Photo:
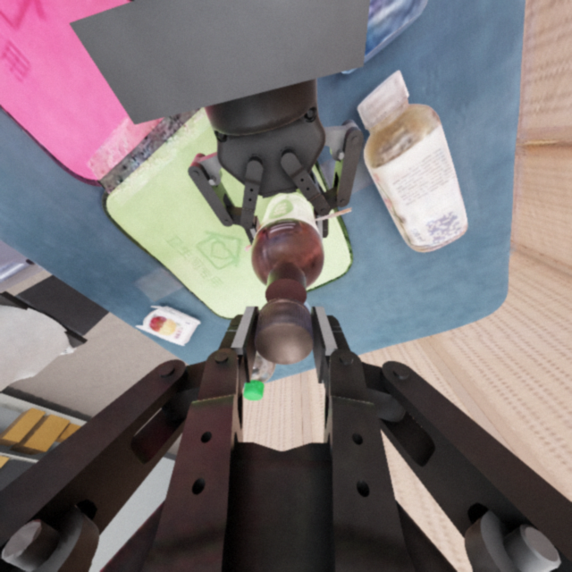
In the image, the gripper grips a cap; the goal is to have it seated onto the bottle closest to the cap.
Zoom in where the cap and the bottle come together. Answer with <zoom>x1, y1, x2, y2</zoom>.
<zoom>200, 250, 330, 380</zoom>
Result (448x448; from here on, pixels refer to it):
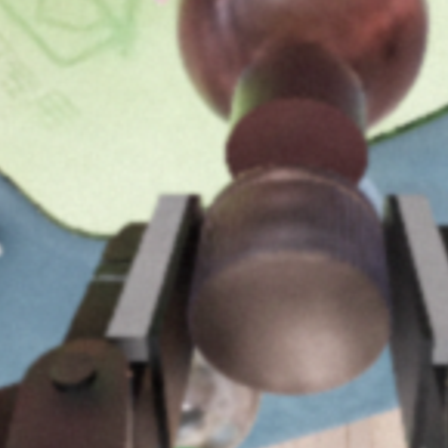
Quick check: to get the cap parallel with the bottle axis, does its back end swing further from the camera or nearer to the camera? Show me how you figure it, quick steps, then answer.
If it were straight, the cap would be seen about 46° from end-on
It's seen about 39° from end-on
Its back end leans 46 - 39 = 7° nearer to the camera, so its leading end points further from the camera
So: further
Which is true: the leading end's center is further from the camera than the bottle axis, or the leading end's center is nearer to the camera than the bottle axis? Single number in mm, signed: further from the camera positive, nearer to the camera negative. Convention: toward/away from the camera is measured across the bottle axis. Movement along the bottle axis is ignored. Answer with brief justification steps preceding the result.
Leading end at (292, 236), bottle at (296, 158)
Gap along the axis ≈ 13.8 mm
Pushed straight on, it lands at (294, 185)
Its miss has a component of 27.1 px further from the camera
Scale that way ≈ 3.88 px/mm
Offset = 27.1 / 3.88 = 7.0 mm
So: 7.0
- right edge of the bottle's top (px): (369, 161)
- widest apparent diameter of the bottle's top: 144 px
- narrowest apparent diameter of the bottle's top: 112 px
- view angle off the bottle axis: 39°
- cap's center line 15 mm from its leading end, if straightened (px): (289, 302)
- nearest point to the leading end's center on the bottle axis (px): (294, 208)
